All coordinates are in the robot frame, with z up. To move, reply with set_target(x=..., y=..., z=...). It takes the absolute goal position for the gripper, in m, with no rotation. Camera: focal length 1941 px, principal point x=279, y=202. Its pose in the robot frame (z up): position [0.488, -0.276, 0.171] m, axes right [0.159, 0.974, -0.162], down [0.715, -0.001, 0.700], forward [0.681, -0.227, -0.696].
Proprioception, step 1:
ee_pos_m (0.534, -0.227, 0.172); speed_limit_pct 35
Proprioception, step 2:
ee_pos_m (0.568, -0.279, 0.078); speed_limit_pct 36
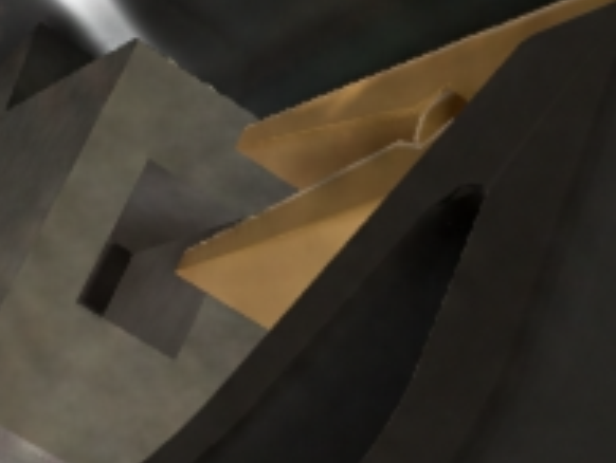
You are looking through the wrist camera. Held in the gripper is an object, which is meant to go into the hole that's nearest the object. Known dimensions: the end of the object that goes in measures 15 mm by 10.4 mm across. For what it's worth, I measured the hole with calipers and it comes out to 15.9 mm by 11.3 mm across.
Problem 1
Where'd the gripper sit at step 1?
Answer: (0.534, -0.227, 0.172)
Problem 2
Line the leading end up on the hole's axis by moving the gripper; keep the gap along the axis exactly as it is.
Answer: set_target(x=0.567, y=-0.281, z=0.079)
